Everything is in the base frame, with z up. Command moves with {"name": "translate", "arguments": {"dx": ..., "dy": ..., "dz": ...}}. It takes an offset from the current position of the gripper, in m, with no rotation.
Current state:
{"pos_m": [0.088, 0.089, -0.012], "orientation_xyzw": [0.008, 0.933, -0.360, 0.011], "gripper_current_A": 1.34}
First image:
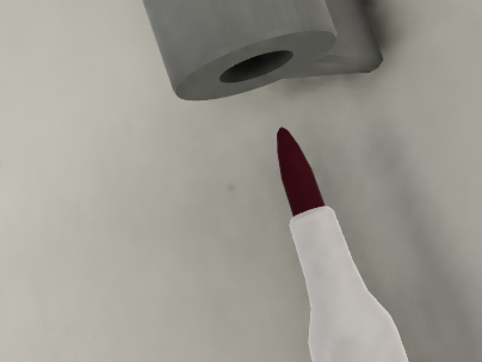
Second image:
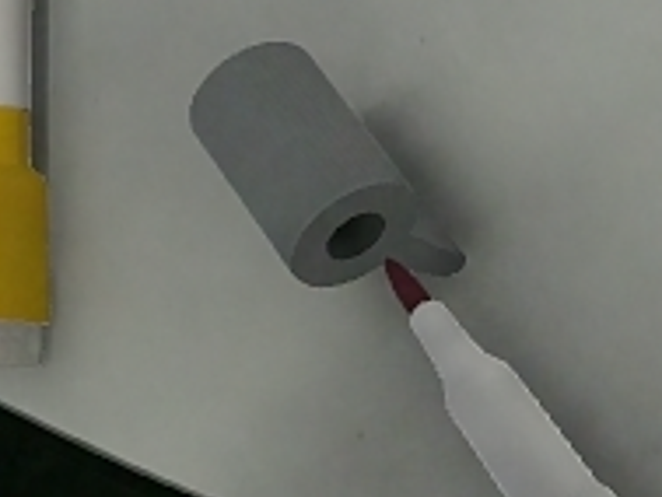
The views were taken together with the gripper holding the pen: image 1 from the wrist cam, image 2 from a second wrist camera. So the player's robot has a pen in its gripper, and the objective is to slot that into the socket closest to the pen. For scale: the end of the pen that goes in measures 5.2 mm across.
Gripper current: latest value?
1.34 A
